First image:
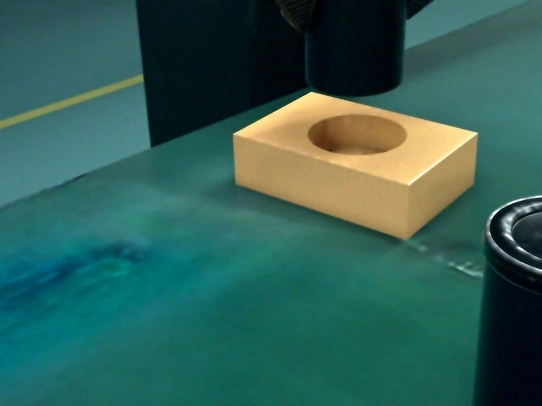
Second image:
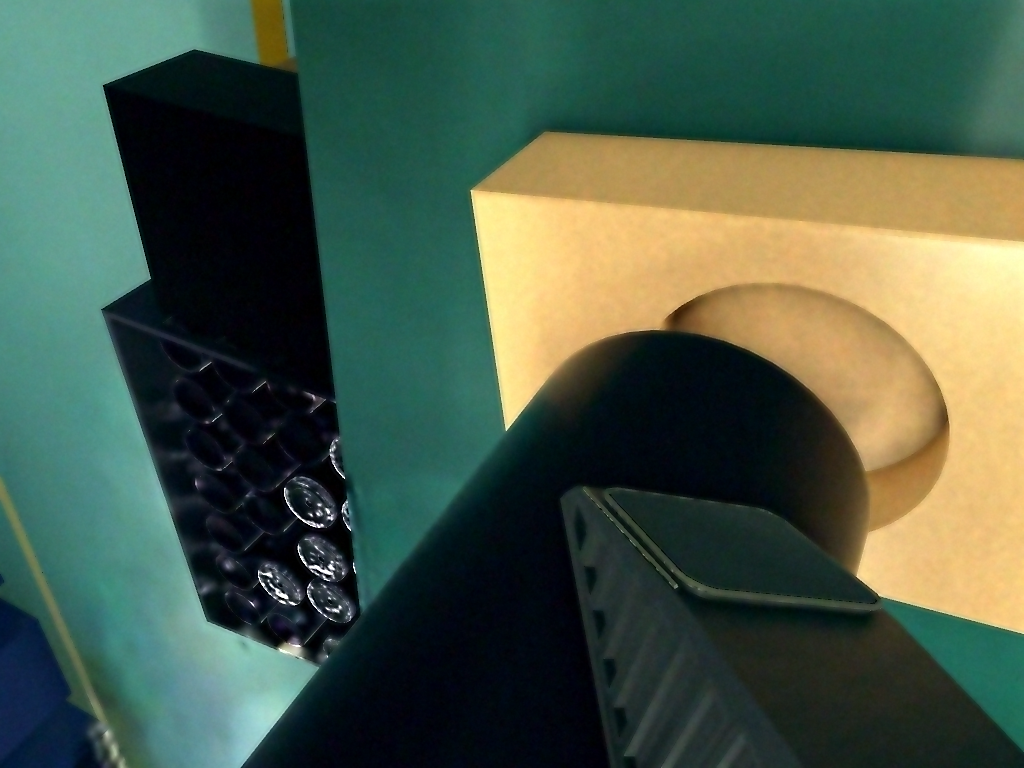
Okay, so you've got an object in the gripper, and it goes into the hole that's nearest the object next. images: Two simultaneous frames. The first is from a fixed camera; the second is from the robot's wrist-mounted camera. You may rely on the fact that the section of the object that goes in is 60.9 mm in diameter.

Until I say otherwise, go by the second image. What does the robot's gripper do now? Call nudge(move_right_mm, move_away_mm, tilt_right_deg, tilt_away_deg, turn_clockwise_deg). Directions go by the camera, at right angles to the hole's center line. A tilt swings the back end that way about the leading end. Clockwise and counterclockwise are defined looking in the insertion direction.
nudge(10.4, 5.7, 0, 0, 0)
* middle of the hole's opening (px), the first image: (357, 133)
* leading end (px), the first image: (354, 78)
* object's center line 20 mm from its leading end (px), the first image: (354, 47)
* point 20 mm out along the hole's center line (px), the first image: (357, 104)
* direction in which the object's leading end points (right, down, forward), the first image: [0.03, 0.87, 0.48]
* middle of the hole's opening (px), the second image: (780, 420)
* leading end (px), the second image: (689, 476)
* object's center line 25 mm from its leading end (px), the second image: (639, 574)
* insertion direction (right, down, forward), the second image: [0.46, -0.54, 0.71]
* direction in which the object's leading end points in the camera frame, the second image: [0.45, -0.54, 0.71]
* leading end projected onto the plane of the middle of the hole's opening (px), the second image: (741, 378)
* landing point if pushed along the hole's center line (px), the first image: (353, 126)
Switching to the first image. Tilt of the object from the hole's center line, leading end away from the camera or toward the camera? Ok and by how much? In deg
1° away
